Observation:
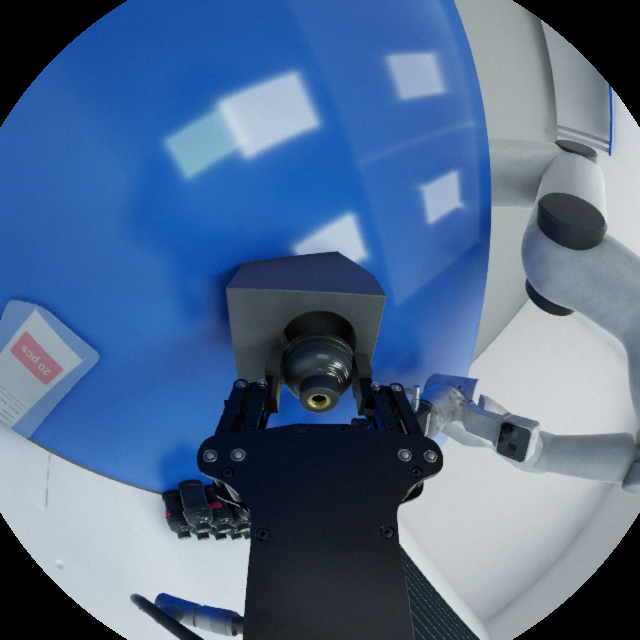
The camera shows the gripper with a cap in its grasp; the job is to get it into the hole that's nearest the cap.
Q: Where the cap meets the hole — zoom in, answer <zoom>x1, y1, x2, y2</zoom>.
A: <zoom>240, 280, 380, 420</zoom>
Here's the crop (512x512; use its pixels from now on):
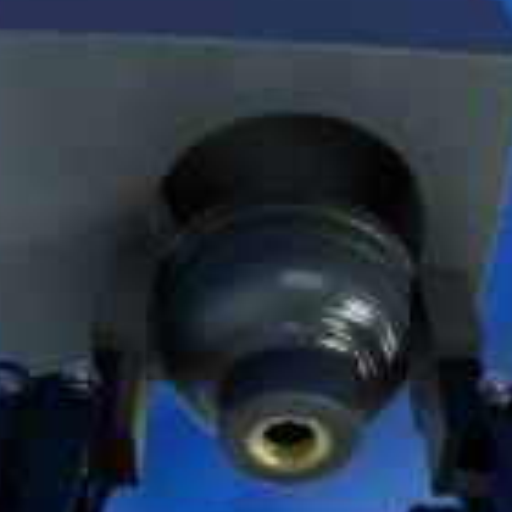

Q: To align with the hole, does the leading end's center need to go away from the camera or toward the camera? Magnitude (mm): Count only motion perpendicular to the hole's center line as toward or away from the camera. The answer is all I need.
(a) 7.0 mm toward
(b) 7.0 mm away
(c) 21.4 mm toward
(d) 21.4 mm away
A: a

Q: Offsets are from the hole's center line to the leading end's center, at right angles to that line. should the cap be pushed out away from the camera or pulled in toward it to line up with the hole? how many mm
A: pulled in toward the camera, 7.0 mm
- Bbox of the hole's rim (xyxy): [150, 112, 426, 335]

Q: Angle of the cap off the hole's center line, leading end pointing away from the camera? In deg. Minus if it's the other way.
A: 0
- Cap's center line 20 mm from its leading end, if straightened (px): (288, 385)
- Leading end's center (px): (285, 296)
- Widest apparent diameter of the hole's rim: 276 px
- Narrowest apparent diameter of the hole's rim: 223 px
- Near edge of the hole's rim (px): (284, 111)
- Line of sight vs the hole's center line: 36°
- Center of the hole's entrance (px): (288, 233)
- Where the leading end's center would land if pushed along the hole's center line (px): (284, 268)
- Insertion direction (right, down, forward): [-0.03, -0.51, 0.86]
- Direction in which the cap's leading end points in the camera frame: [-0.02, -0.51, 0.86]
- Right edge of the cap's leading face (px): (415, 290)
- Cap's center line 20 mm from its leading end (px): (287, 385)
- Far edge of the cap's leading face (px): (289, 387)
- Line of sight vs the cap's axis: 40°
